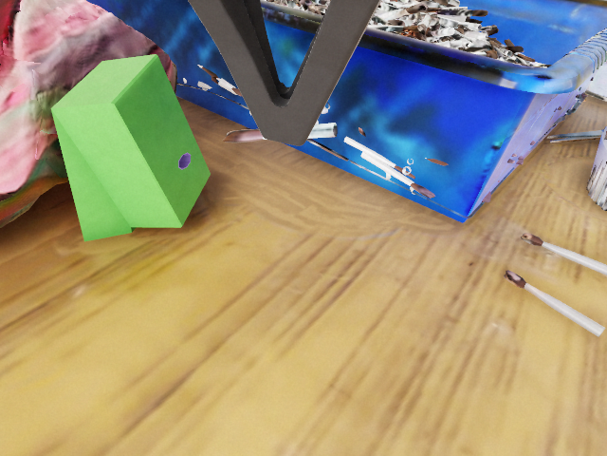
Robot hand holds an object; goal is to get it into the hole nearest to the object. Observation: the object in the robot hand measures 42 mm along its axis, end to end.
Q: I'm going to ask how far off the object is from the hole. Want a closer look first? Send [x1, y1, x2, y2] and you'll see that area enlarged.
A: [130, 90, 270, 230]
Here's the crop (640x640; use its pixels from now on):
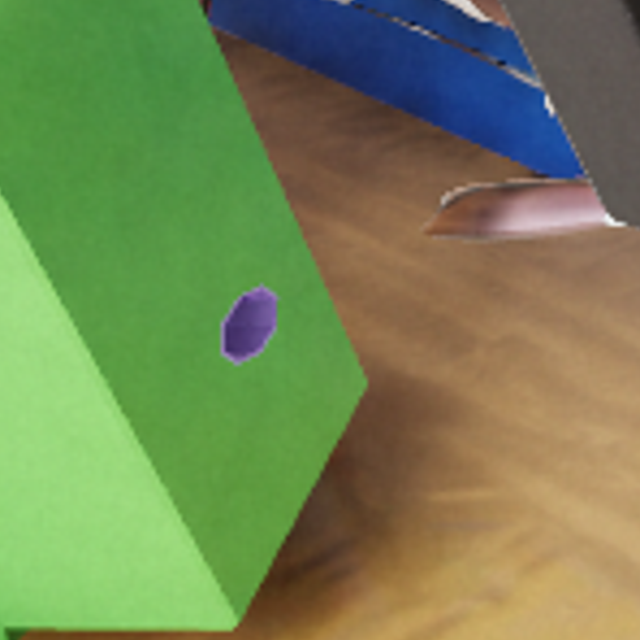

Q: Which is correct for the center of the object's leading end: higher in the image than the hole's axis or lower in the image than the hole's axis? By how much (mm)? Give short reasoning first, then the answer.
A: Leading end at (430,214), hole at (250,324)
Gap along the axis ≈ 16.8 mm
Pushed straight in, it lands at (242,225)
Its miss has a component of 99.2 px toward the top of the picture
Scale that way ≈ 12.59 px/mm
Offset = 99.2 / 12.59 = 7.9 mm
So: higher, 7.9 mm

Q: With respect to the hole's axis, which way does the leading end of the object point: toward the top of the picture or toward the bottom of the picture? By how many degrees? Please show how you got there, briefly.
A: Leading end at (430,214)
10 mm back along its center line: (542,206)
If it were straight, that would be at (547,206)
The difference has a component of 0.1 px toward the top of the picture
At about 13.35 px/mm, that's 0.1 / 13.35 = 0.0 mm
Its tail end leans asin(0.0 / 10) = 0° that way
So: 0°

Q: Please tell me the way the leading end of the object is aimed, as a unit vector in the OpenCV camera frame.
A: [-0.93, -0.02, 0.37]

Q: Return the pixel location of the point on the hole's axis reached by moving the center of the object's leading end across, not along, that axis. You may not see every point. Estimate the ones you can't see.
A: (436,316)
